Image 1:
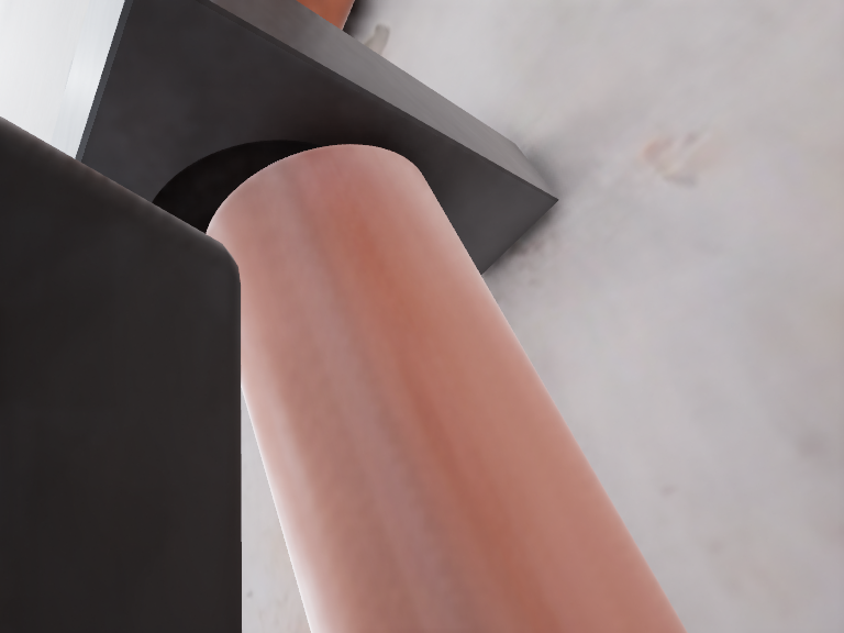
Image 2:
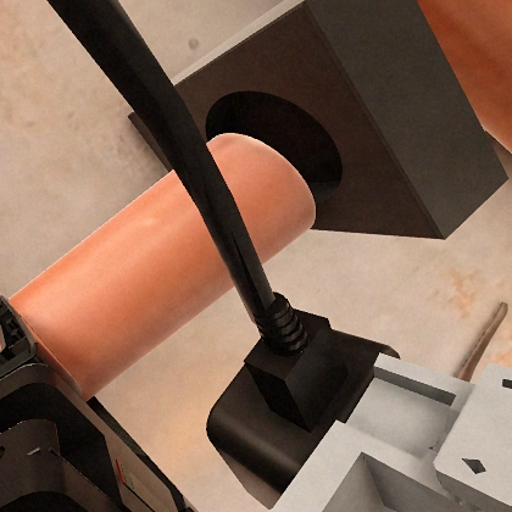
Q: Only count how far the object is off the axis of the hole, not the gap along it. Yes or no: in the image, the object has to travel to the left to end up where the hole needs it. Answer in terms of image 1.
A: Yes
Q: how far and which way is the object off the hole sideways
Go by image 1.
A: 12 mm right
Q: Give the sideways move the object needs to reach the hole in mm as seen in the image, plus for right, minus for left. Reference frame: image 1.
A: -12 mm
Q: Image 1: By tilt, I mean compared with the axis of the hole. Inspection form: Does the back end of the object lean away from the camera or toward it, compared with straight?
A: The back end leans 4.8° away from the camera.
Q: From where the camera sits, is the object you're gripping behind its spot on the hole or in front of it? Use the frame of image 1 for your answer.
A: In front
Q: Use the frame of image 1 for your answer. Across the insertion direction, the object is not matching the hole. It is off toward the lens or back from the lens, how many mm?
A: Toward the lens, 4 mm.
